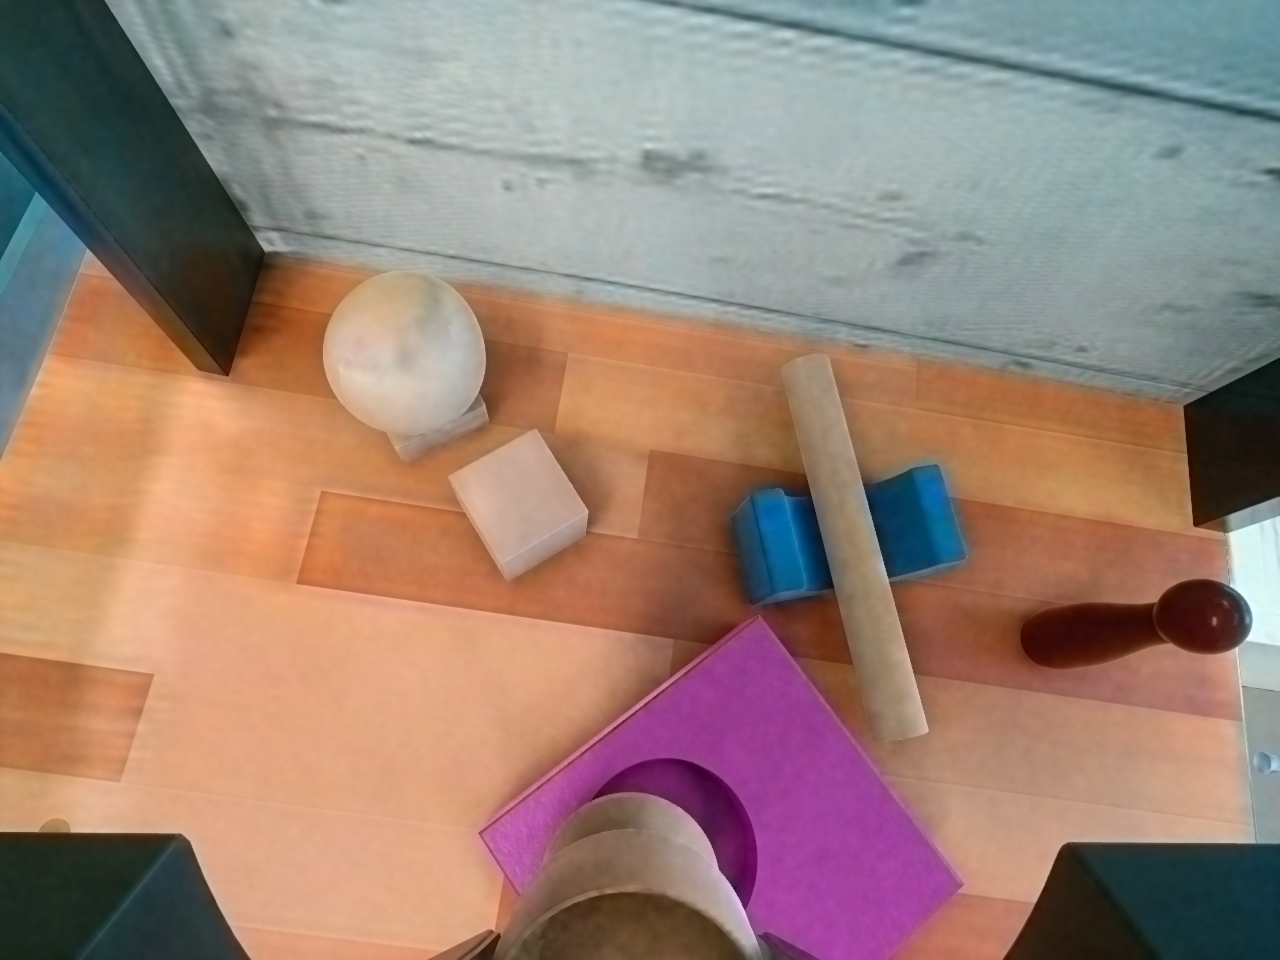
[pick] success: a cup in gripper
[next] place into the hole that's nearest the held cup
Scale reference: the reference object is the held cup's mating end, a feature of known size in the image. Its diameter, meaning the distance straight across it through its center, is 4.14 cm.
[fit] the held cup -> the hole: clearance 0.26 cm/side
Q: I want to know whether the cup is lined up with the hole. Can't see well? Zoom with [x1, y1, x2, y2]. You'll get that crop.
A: [390, 530, 820, 960]
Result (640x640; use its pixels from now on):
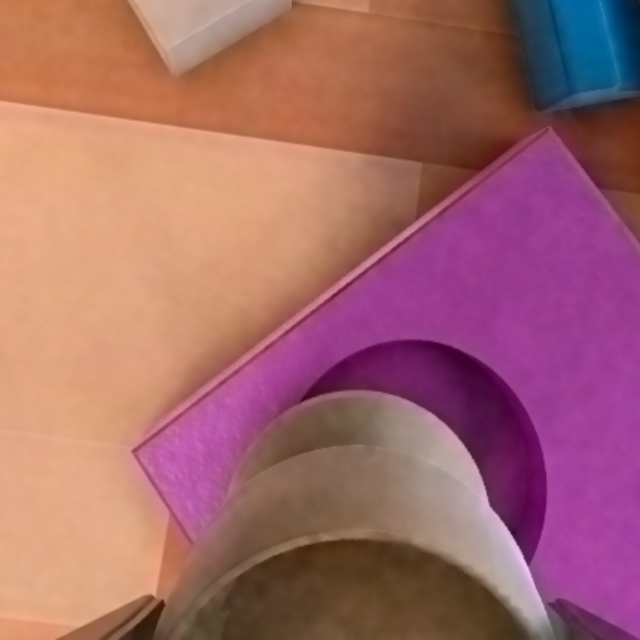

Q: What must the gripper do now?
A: Tilt the cup's tail end 5 deg right and 12 deg up in the image, pivoting on its leading end. Shift the cup 10.4 mm right and 2.7 mm up in the image. Then guide it straight in.
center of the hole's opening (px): [411, 486]
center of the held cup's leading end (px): [356, 522]
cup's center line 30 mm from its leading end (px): [355, 624]
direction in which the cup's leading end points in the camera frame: [-0.01, 0.08, 1.00]
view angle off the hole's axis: 12 deg
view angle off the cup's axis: 23 deg

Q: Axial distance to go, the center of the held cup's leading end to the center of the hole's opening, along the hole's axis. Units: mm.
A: Hard to tell when looking along the axis: roughly 0 to 19 mm. A look from the side would help.
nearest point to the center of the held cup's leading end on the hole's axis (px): [422, 501]
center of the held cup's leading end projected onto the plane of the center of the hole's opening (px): [350, 505]
